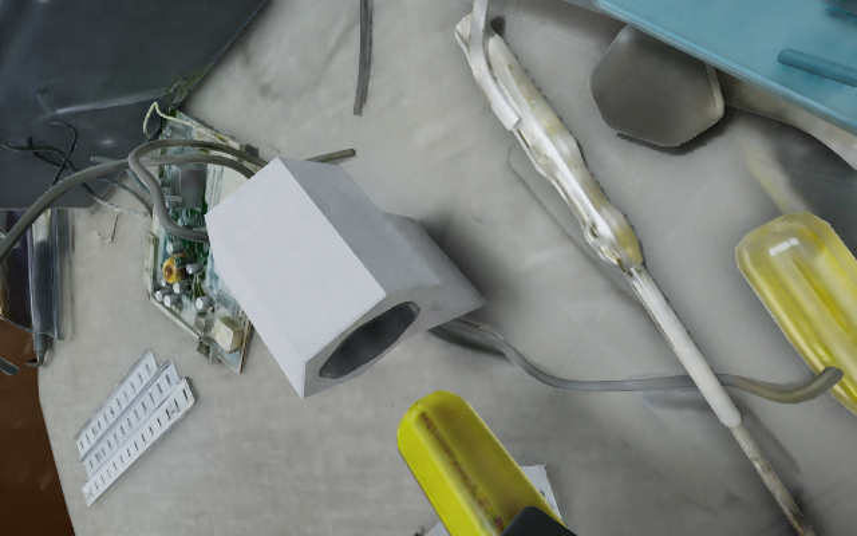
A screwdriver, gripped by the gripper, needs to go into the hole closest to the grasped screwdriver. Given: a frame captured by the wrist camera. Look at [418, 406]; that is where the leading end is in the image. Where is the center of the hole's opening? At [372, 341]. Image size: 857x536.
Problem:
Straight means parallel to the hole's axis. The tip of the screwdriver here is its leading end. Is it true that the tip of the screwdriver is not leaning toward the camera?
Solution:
Yes
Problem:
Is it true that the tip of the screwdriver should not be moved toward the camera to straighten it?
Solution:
No
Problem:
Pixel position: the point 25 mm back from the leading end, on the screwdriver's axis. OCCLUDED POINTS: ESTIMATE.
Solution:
[488, 501]
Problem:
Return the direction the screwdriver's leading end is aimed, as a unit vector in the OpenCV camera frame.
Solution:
[-0.58, -0.61, 0.54]
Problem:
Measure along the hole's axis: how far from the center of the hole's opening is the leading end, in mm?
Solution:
19 mm
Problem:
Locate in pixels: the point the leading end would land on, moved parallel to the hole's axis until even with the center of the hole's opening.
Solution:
[370, 342]
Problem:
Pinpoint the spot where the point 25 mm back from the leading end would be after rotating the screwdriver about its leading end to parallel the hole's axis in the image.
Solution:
[489, 502]
